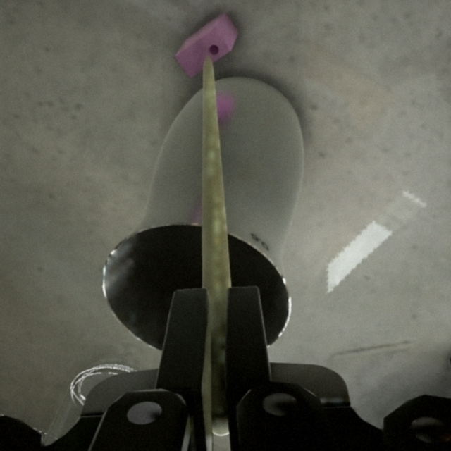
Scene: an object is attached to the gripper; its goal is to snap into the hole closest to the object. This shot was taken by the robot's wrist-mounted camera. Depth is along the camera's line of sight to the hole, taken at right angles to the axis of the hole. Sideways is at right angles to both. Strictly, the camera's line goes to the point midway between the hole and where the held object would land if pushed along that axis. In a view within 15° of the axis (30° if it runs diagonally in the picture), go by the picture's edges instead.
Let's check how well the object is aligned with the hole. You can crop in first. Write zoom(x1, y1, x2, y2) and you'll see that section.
zoom(160, 10, 260, 110)
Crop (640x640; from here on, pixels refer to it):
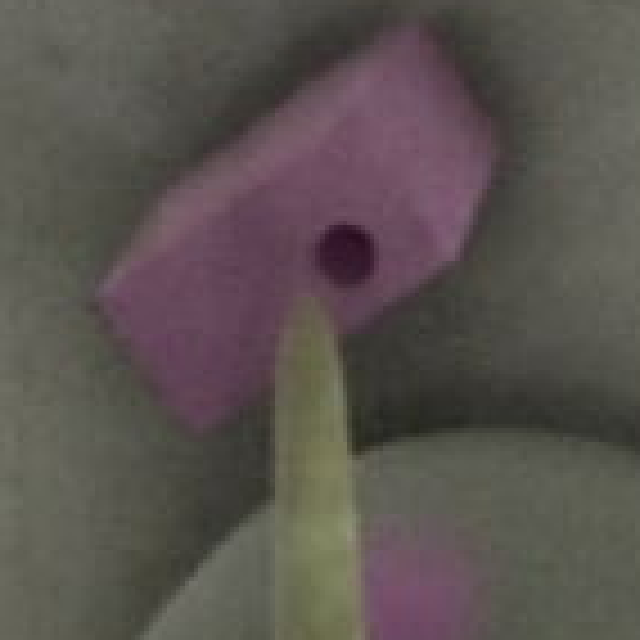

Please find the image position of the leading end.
(306, 307)

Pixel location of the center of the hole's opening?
(345, 255)

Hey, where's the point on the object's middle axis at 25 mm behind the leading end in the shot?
(310, 405)

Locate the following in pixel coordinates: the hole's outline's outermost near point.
(359, 228)

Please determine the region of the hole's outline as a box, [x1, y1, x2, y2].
[314, 224, 376, 287]

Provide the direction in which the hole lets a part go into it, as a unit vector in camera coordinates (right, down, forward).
[0.15, -0.59, 0.79]

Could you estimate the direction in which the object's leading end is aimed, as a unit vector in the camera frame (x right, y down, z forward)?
[-0.04, -0.57, 0.82]

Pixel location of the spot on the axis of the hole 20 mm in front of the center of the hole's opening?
(304, 335)

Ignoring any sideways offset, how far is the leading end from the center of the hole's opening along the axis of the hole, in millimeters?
6.1 mm

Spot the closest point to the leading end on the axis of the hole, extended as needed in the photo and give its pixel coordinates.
(333, 279)

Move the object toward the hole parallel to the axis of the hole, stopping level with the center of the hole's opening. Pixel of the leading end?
(318, 283)

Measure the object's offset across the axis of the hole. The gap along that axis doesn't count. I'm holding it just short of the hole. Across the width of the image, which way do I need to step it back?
To the right.

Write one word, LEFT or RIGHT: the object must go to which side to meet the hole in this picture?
RIGHT

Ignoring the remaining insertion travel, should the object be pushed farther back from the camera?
No.

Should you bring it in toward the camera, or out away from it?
In toward the camera

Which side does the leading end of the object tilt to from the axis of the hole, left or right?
Left

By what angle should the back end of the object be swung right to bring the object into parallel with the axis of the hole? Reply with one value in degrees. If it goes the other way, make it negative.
-9

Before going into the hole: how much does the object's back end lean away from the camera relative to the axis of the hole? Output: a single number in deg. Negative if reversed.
-6

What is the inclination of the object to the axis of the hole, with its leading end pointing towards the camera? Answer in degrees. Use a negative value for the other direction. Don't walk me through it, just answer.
-6
